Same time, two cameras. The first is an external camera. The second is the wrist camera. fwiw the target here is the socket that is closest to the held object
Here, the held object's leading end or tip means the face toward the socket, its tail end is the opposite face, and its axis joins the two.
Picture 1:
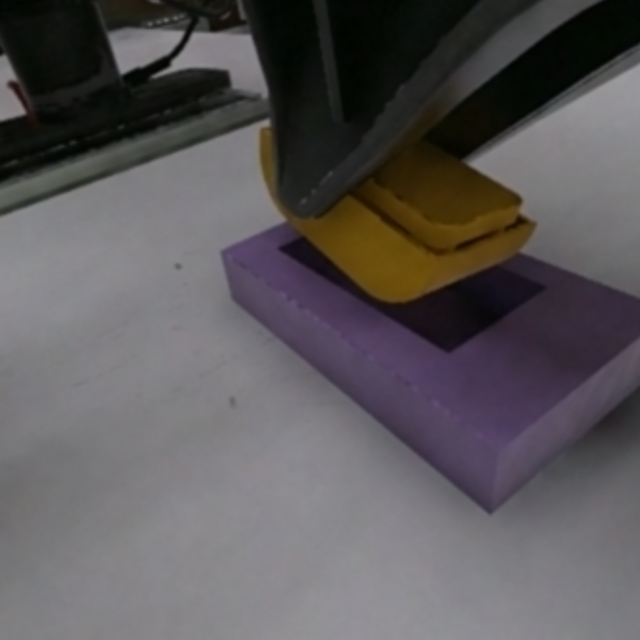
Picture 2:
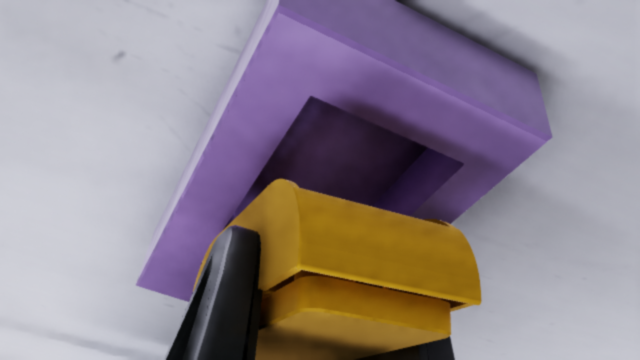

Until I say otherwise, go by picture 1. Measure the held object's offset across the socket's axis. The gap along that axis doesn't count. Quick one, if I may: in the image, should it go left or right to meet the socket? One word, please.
right

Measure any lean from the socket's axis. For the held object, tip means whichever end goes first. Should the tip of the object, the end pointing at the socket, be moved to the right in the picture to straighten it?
Yes

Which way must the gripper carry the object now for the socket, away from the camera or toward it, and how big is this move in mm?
Toward the camera, 3 mm.

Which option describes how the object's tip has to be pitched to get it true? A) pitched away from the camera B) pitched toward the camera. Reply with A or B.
B

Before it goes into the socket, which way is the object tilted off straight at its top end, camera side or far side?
Camera side

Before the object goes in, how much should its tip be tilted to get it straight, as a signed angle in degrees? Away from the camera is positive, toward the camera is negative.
-5°
